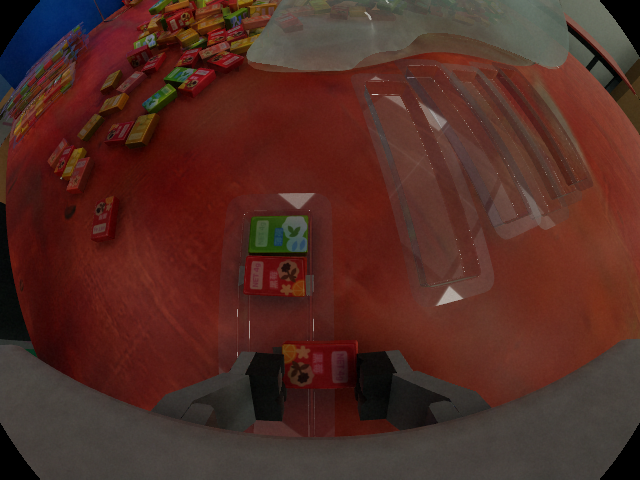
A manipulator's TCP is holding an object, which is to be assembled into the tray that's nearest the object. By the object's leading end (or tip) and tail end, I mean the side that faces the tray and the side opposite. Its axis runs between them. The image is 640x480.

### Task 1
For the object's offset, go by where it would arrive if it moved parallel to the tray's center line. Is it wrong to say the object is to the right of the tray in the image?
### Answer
No
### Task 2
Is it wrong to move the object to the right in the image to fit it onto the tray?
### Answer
Yes
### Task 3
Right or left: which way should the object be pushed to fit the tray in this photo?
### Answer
It should be pushed to the left.
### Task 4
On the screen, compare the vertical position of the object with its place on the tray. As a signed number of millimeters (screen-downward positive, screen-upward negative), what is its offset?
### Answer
-1.3 mm
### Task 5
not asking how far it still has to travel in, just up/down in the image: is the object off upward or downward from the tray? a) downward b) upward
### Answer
b
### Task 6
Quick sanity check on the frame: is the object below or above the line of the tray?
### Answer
Above
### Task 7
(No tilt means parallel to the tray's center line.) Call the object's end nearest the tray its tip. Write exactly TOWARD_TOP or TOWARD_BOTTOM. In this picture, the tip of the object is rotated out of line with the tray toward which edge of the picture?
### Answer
TOWARD_TOP
